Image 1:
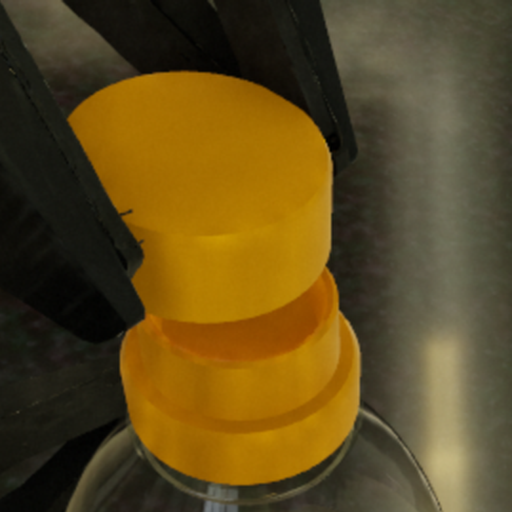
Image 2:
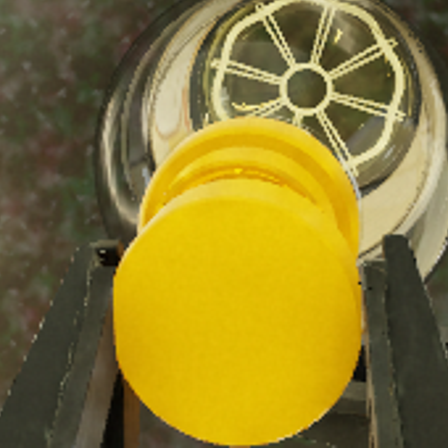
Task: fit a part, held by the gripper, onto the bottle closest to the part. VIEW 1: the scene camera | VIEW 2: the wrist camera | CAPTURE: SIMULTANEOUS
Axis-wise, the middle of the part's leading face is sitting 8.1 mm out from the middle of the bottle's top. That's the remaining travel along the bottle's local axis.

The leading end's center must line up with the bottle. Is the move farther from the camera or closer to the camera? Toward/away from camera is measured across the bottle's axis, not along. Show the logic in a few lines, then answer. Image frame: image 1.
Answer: Image 1: leading end at (206, 234), bottle at (238, 292)
Image 2: leading end at (241, 295), bottle at (238, 253)
Let g be the gap along the axis, d the offset away from image 1's camera, and s the offset to the right in image 1
s ≈ -3.0 mm
In image 1 it looks 6.9 mm out along the axis: 0.71 g + 0.71 d + 0.01 s = 6.9
In image 2 it looks 4.5 mm out along the axis: 0.24 g + 0.91 d - 0.32 s = 4.5
Solving: g = 8.0 mm, d = 1.8 mm
So: closer
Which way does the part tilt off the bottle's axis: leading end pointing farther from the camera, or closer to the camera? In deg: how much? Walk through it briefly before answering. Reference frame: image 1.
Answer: Leading end at (206, 234)
10 mm back along its center line: (200, 166)
If it were straight, that would be at (199, 165)
The difference has a component of 0.8 px closer to the camera
At about 5.81 px/mm, that's 0.8 / 5.81 = 0.1 mm
Its tail end leans asin(0.1 / 10) = 1° that way, so its leading end points farther from the camera
So: farther, 1°
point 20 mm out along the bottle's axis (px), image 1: (227, 161)
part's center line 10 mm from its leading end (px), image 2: (234, 317)
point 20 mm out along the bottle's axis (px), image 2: (222, 294)
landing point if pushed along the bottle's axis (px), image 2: (247, 278)
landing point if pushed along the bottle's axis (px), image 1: (212, 283)
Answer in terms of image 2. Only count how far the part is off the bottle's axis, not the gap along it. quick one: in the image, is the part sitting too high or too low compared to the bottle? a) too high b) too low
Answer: b
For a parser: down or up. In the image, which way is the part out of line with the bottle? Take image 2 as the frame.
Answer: down
